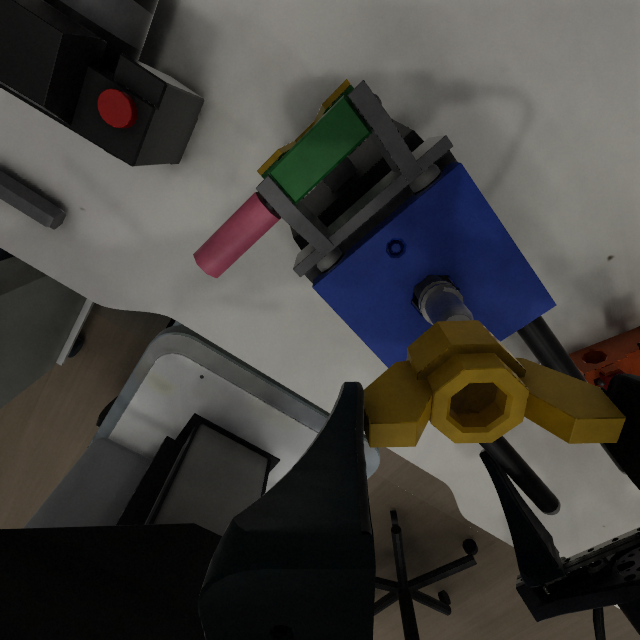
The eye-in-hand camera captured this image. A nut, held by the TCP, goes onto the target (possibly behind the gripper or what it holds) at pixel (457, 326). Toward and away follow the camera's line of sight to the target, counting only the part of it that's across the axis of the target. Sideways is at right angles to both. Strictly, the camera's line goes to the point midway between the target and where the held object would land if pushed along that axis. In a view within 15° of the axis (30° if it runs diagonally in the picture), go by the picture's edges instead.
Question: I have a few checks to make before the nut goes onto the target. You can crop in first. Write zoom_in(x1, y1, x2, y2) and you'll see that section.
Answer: zoom_in(370, 290, 540, 460)
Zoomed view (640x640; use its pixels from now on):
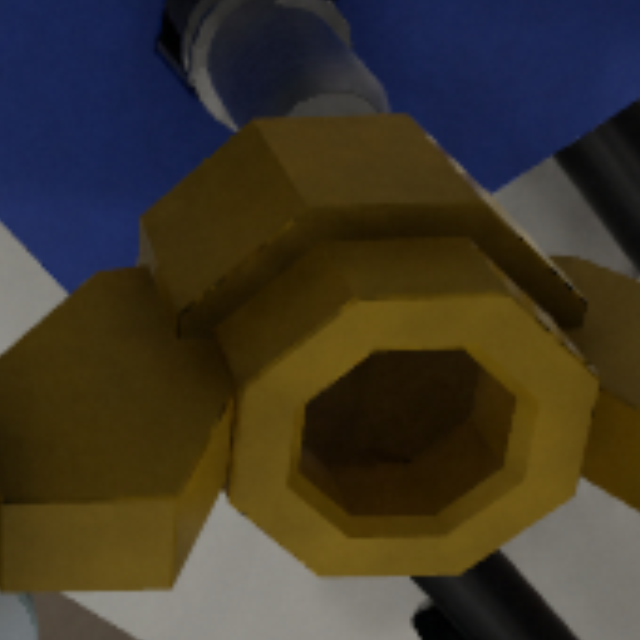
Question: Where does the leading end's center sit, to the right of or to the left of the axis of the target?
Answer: Left
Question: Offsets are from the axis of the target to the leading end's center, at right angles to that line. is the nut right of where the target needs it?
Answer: no
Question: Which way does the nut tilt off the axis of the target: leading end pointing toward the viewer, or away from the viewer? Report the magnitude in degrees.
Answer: Away, 1 degree
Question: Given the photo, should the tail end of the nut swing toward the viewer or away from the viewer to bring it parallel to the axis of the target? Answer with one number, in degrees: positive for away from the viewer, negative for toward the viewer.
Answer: 1
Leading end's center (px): (310, 270)
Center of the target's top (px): (329, 139)
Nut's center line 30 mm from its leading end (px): (425, 469)
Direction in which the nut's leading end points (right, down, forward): [0.03, -0.41, 0.91]
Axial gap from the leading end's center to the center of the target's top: 0.0226 m
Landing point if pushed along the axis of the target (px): (248, 166)
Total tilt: 1 degree
